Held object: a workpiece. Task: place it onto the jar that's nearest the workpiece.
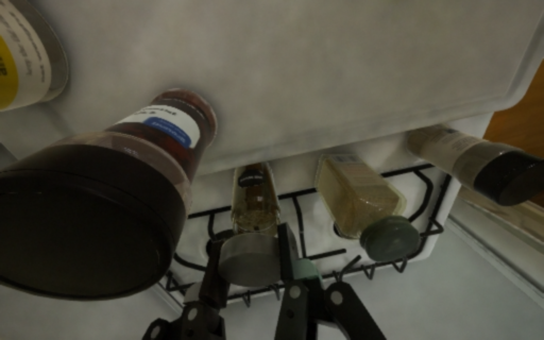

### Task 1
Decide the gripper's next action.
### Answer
Tilt the workpiece's rear end 5° right and 5° closer to the camera, pivoting on its leading end. Shift the workpiece 0.0031 m right and 0.0030 m farther from the camera. Then push it straight on.
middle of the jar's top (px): [257, 227]
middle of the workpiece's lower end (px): [254, 252]
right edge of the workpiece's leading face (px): [286, 251]
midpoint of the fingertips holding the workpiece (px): [254, 236]
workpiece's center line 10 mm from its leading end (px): [253, 266]
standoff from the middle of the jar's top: 0.0248 m
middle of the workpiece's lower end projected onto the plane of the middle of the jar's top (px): [253, 224]
